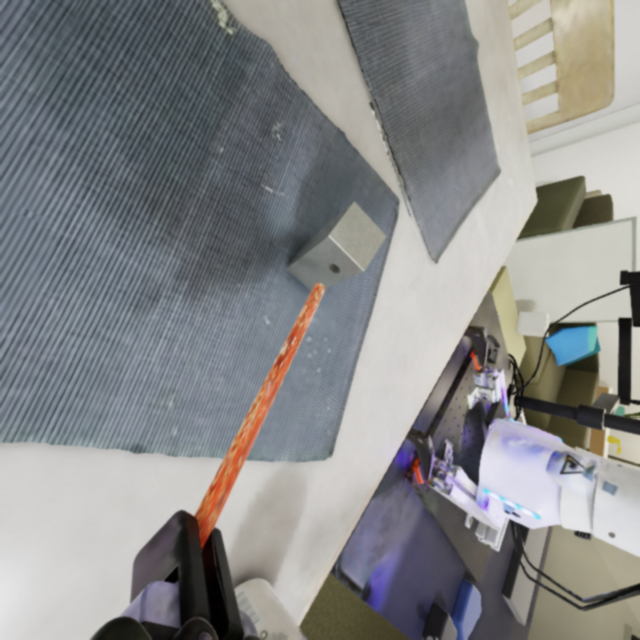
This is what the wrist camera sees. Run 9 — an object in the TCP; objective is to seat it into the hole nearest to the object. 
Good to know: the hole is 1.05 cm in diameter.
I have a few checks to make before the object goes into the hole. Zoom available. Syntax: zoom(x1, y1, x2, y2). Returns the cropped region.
zoom(280, 240, 380, 340)
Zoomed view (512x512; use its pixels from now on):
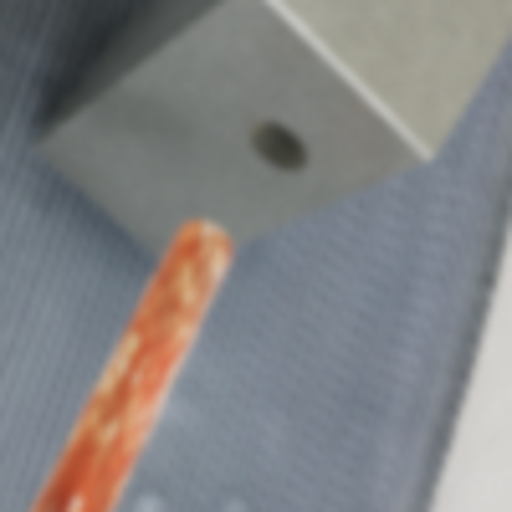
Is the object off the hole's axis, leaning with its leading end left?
yes
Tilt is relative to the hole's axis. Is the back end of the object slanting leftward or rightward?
It slants rightward.
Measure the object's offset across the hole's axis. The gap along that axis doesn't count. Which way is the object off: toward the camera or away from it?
Toward the camera, 3.2 mm.
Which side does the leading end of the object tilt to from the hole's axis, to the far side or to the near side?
far side
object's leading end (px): [205, 244]
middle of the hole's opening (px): [277, 146]
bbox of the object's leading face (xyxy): [176, 219, 233, 268]
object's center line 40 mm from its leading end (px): [114, 426]
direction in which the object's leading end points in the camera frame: [0.28, -0.65, 0.70]
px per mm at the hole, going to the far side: 3.5
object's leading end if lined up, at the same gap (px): [202, 254]
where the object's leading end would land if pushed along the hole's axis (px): [281, 134]
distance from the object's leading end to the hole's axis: 3.2 mm
